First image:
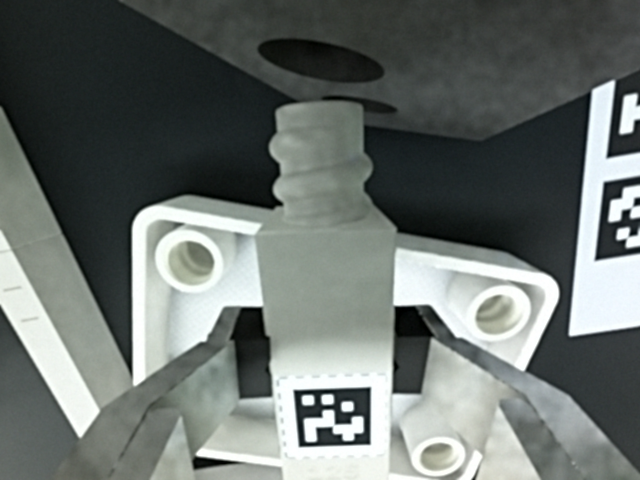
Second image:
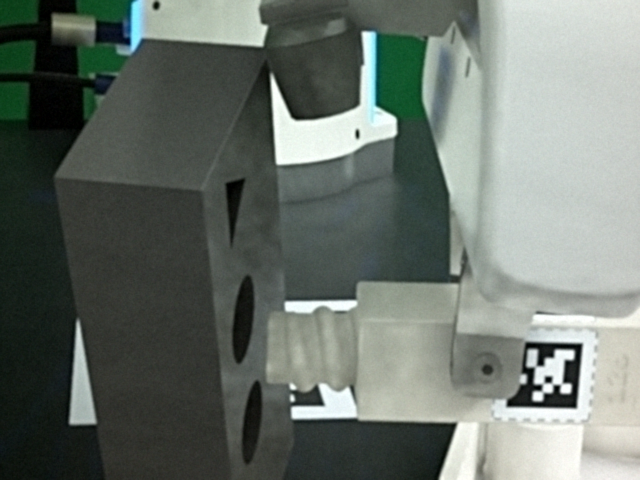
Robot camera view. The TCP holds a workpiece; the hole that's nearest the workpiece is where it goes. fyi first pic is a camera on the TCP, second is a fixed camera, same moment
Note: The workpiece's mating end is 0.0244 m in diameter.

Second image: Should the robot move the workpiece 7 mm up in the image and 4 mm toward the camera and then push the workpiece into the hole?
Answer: No. Tilt the workpiece's back end 4.8° down in the image and 11.1° toward the camera, pivoting on its leading end. Then make that move, and push it straight in.
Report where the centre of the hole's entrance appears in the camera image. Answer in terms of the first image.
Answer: [321, 64]
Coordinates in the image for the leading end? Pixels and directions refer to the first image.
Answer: [319, 108]
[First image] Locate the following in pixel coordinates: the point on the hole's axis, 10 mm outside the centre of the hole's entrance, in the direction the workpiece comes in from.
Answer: [313, 118]
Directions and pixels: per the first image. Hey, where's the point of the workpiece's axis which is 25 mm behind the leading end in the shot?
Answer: [324, 214]
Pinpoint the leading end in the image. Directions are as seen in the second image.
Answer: [267, 347]
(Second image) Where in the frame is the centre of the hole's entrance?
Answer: [243, 319]
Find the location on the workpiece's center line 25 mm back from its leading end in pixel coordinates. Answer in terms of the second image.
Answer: [356, 349]
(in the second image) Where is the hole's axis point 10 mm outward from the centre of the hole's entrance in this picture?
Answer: [278, 323]
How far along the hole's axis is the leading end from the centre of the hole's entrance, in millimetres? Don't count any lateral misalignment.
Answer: 7 mm
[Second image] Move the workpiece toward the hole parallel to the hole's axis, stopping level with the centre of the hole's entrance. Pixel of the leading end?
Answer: [243, 344]
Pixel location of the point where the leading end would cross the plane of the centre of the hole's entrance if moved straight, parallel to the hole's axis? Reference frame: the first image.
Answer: [324, 75]
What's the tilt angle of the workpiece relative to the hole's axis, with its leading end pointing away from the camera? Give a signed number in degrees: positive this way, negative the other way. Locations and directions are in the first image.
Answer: 0.6
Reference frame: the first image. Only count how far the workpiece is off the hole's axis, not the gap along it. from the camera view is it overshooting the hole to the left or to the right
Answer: to the right
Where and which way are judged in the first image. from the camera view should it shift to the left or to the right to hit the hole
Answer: to the left
